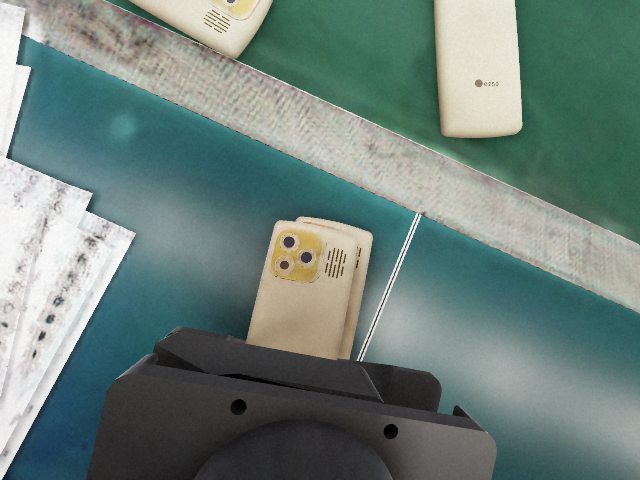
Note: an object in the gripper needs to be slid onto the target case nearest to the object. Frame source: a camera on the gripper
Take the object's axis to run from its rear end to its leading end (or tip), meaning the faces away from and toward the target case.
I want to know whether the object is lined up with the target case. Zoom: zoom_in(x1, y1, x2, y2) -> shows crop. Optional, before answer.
zoom_in(110, 120, 470, 480)
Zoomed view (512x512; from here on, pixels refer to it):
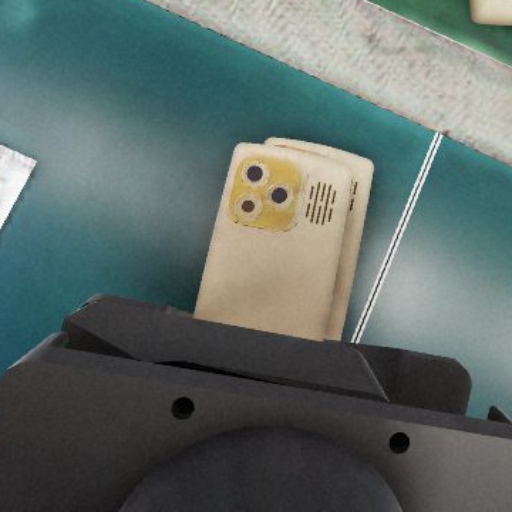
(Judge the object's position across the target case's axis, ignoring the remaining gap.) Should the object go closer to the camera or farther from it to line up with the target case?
Closer
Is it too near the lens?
No
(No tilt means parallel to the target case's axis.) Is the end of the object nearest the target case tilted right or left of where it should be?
left
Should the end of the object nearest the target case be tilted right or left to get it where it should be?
right
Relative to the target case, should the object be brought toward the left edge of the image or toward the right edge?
It should be brought toward the right edge.
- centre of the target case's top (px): [288, 294]
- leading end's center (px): [263, 307]
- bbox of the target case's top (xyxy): [205, 140, 368, 451]
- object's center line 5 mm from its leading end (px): [263, 311]
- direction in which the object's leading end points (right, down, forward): [-0.11, 0.02, 0.99]
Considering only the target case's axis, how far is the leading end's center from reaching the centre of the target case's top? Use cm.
Unclear when looking along the axis: about 0 to 1.2 cm. A side view would settle it.
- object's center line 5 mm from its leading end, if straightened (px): [262, 311]
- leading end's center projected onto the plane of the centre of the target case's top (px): [263, 305]
